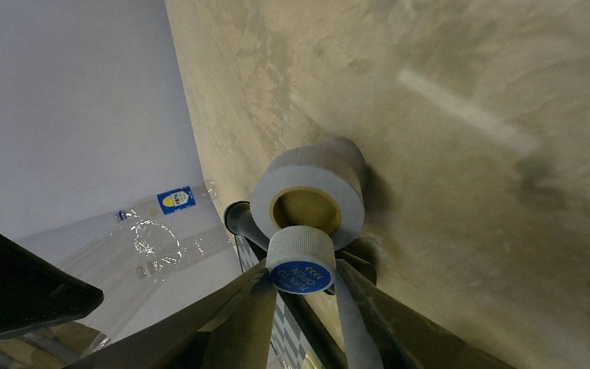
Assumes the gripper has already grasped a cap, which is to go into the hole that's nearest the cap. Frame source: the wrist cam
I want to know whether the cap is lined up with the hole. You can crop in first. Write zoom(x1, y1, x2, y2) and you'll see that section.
zoom(210, 160, 380, 330)
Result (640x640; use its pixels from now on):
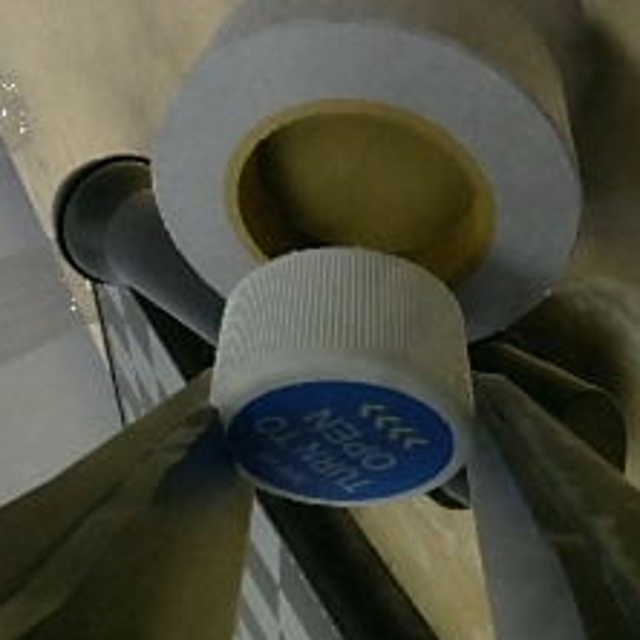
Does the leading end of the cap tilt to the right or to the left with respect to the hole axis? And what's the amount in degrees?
left, 8 deg
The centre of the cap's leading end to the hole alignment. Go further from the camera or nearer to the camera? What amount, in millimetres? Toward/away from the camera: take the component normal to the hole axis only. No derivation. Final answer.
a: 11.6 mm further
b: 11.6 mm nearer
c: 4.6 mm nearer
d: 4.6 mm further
b
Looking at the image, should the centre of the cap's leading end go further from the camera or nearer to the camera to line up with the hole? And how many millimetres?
nearer, 11.6 mm
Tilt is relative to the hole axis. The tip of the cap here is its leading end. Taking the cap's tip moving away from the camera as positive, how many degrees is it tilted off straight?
-2°
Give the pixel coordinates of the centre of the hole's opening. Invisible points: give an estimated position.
[355, 214]
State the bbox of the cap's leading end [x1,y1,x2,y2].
[224, 245, 462, 394]
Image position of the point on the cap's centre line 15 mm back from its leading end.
[339, 443]
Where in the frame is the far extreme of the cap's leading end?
[328, 393]
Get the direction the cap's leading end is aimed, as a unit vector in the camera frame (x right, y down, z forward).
[0.05, -0.58, 0.81]
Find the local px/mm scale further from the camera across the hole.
5.8
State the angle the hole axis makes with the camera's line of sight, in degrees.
43 deg
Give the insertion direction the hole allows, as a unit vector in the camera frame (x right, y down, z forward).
[0.18, -0.53, 0.83]
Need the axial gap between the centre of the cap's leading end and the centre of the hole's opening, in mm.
8.2 mm
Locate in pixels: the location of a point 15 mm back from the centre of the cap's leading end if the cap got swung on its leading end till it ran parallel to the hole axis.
[321, 437]
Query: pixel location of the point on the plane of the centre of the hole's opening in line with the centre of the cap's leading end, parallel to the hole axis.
[352, 278]
